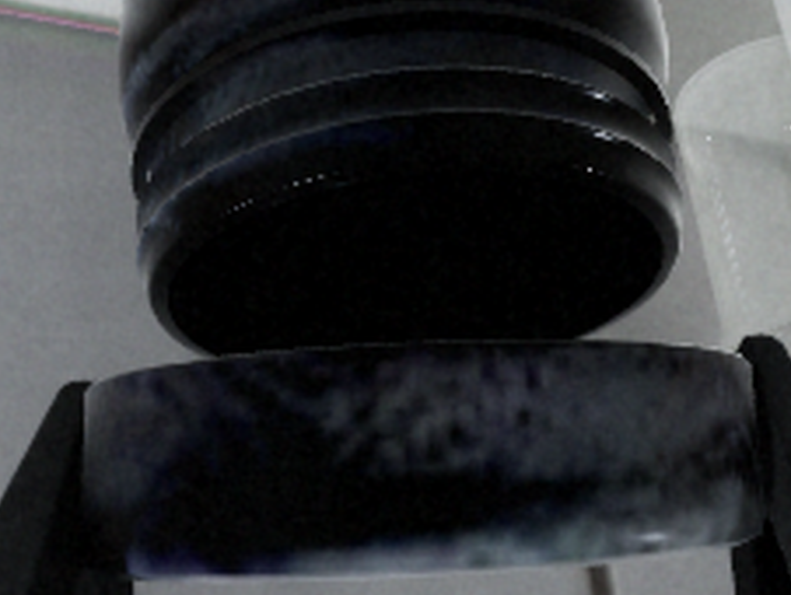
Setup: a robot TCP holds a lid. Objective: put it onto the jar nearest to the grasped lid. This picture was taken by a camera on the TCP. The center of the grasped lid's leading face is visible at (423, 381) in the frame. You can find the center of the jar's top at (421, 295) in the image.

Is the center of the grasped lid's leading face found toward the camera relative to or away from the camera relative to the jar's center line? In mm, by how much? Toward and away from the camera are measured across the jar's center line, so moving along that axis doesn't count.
Toward, 3.7 mm

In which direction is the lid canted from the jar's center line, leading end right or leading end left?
Right

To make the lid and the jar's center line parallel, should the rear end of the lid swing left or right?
Right

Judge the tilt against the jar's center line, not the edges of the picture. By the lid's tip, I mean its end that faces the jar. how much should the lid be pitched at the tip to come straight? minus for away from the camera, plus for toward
-14°

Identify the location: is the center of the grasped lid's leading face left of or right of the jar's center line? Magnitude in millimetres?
Left, 0.7 mm

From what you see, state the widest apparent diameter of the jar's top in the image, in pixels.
536 px

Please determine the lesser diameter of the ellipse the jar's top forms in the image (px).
219 px

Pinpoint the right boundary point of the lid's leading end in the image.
(738, 368)

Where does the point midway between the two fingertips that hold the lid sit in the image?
(423, 376)

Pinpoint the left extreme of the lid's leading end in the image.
(99, 395)

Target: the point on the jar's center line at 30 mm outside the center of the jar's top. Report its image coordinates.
(451, 576)

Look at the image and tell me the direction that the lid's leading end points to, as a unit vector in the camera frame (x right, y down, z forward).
[-0.05, -0.98, 0.21]

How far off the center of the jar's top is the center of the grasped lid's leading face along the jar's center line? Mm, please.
11.2 mm

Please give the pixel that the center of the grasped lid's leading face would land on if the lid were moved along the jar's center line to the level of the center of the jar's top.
(413, 282)

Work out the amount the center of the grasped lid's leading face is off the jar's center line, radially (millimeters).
3.8 mm
